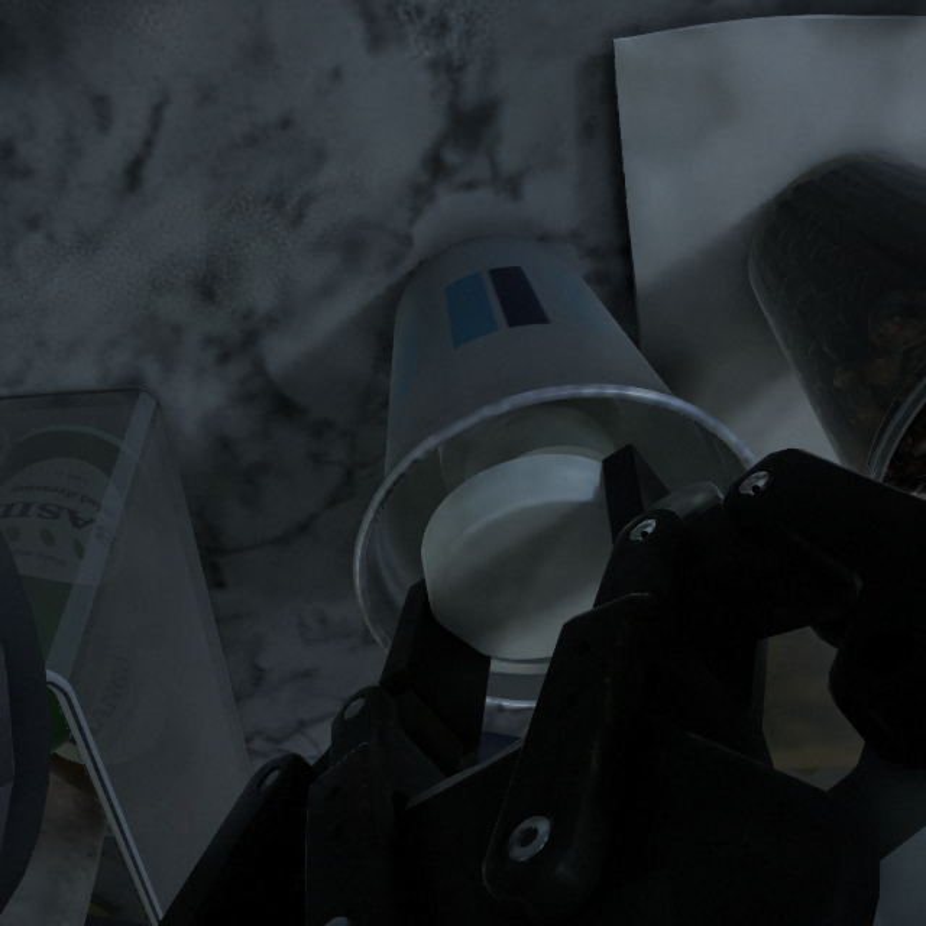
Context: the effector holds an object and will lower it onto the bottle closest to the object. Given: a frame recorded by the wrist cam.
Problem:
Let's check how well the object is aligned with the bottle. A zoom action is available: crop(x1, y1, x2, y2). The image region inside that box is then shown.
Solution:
crop(290, 190, 800, 700)
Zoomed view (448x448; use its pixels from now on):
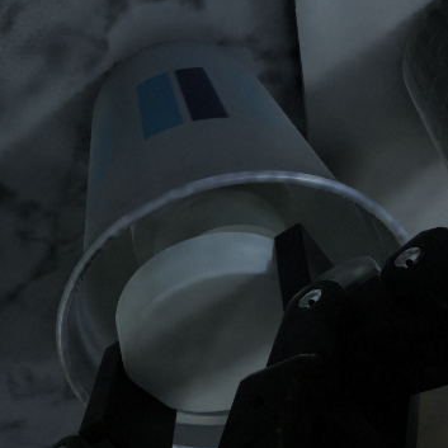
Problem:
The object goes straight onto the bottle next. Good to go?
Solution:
No. Swing the object's rear end 4° towards the camera, pivoting on its leading end. Shift the object 6 mm right and 22 mm away from the camera. Then slide it straight on.
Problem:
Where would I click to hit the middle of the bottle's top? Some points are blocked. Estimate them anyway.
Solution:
[230, 283]
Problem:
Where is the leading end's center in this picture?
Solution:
[213, 307]
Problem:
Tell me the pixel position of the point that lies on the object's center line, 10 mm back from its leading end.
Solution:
[222, 338]
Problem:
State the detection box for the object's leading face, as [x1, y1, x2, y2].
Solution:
[115, 230, 309, 373]
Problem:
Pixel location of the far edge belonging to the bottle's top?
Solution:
[243, 333]
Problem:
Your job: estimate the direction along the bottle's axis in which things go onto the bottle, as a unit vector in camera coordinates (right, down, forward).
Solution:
[-0.11, -0.59, 0.80]
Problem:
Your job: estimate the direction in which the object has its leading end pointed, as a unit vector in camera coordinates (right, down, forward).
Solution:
[-0.15, -0.63, 0.76]
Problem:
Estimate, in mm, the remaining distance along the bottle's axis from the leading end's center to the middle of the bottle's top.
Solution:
32 mm
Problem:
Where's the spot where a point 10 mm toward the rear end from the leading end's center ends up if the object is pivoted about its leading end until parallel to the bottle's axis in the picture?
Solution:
[220, 336]
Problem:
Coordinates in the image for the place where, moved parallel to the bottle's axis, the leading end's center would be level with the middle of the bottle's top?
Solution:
[193, 229]
